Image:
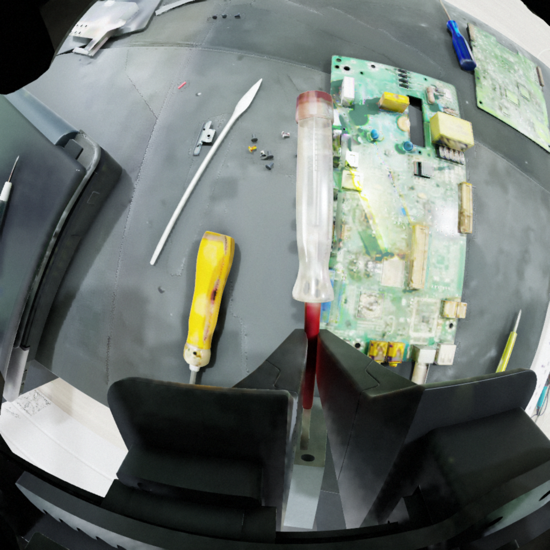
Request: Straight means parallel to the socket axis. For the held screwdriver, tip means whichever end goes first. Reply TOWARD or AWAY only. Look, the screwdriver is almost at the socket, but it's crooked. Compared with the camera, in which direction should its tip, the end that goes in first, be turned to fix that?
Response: TOWARD

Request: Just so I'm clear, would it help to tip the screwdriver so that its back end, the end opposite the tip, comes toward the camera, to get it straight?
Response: No

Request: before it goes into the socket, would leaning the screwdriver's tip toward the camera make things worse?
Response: no

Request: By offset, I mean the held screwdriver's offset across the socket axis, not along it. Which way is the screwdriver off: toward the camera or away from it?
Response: Away from the camera, 3.3 mm.

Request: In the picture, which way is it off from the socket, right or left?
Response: left
